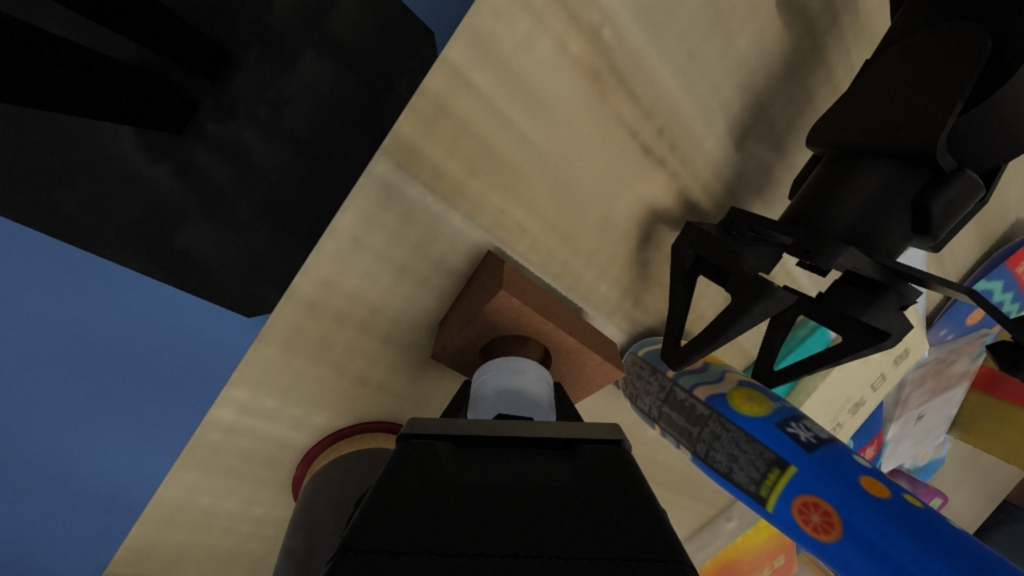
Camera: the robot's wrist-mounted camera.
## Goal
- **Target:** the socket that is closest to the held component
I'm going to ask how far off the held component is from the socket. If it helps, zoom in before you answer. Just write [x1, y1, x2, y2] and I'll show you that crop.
[420, 250, 610, 440]
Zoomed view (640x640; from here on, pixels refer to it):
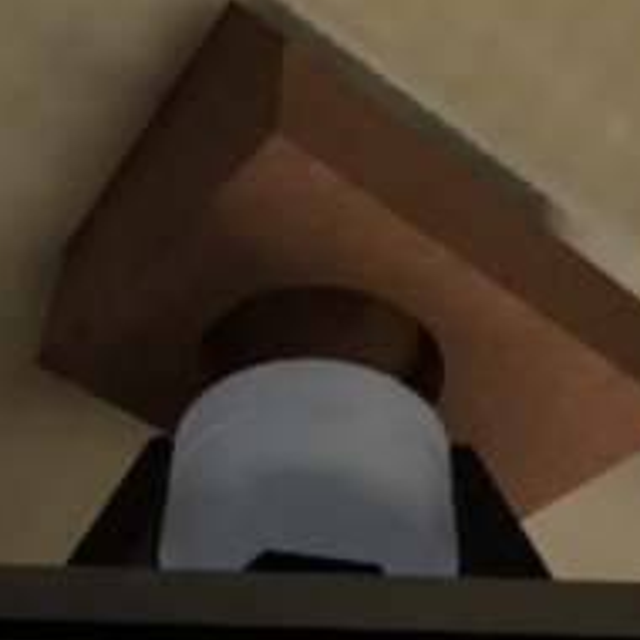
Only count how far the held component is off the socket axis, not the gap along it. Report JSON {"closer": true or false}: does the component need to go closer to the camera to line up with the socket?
{"closer": false}
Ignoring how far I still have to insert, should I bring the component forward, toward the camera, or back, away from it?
I should bring it back.
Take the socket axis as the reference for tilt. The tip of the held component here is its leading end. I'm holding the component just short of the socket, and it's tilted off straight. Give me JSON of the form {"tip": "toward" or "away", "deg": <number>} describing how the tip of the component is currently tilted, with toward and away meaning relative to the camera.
{"tip": "away", "deg": 4}
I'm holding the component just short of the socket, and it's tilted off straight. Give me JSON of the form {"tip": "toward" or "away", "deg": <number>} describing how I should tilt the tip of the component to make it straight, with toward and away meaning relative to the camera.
{"tip": "toward", "deg": 4}
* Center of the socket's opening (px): (318, 375)
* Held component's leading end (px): (311, 456)
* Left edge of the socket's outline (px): (192, 370)
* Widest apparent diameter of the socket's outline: 252 px
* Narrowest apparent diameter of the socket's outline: 168 px
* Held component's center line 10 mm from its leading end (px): (309, 511)
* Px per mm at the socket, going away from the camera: 3.9
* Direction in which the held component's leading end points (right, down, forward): [0.02, -0.54, 0.84]
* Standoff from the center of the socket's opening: 22.7 mm
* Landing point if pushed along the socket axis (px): (315, 342)
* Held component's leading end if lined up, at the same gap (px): (314, 489)
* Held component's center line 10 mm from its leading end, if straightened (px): (309, 515)
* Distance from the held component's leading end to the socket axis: 8.2 mm
